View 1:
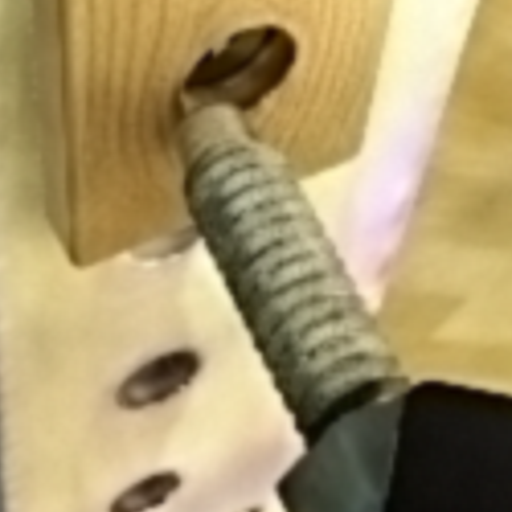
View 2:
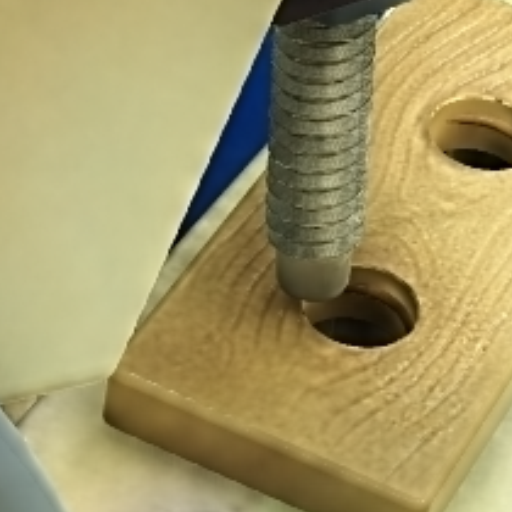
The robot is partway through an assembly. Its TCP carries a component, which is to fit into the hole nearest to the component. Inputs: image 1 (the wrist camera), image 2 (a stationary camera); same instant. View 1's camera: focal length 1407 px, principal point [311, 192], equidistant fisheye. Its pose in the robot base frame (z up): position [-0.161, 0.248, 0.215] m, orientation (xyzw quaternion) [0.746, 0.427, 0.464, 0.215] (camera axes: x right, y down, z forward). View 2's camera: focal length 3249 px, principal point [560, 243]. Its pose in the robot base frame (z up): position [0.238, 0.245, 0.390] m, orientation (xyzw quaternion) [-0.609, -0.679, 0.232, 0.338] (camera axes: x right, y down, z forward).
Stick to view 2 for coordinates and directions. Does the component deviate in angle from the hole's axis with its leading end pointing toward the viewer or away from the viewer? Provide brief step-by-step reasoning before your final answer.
If it were straight, the component would be seen about 47° from end-on
It's seen about 52° from end-on
Its rear end leans 52 - 47 = 5° away from the viewer, so its leading end points toward the viewer
Final answer: toward
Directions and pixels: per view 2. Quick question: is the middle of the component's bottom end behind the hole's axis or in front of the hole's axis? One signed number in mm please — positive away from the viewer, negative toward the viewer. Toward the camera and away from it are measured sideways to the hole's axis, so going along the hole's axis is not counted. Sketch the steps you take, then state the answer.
View 2: leading end at [312, 282], hole at [360, 304]
View 1: leading end at [207, 127], hole at [239, 75]
Let g be the gap along the axis, d the offset away from view 2's camera, and s the offset to the right in view 2
s ≈ -5.9 mm
In view 2 it looks 1.5 mm out along the axis: 0.73 g + 0.69 d + 0.01 s = 1.5
In view 1 it looks 2.4 mm out along the axis: 0.83 g - 0.56 d + 0.08 s = 2.4
Solving: g = 2.9 mm, d = -0.8 mm
Final answer: -0.8
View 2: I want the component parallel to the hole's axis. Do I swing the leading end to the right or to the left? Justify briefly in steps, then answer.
Leading end at [312, 282]
30 mm back along its center line: [322, 66]
If it were straight, that would be at [346, 84]
The difference has a component of 27.3 px to the left
At about 9.17 px/mm, that's 27.3 / 9.17 = 3.0 mm
Its rear end leans asin(3.0 / 30) = 6° that way, so its leading end points to the right
Final answer: left
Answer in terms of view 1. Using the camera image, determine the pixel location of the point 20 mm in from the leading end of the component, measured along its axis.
[281, 269]
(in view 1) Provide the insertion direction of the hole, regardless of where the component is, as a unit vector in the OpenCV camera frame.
[-0.51, -0.72, 0.48]
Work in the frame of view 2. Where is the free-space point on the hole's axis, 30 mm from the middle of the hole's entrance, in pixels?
[397, 110]
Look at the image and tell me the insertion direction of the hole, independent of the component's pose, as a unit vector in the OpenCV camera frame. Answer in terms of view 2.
[-0.18, 0.73, 0.66]
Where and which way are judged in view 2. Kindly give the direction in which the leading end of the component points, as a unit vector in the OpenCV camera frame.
[-0.08, 0.79, 0.60]
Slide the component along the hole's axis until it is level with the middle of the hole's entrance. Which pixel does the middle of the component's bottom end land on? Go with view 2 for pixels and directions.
[309, 300]
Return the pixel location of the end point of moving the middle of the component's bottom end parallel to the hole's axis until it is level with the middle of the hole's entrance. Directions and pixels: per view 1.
[194, 108]
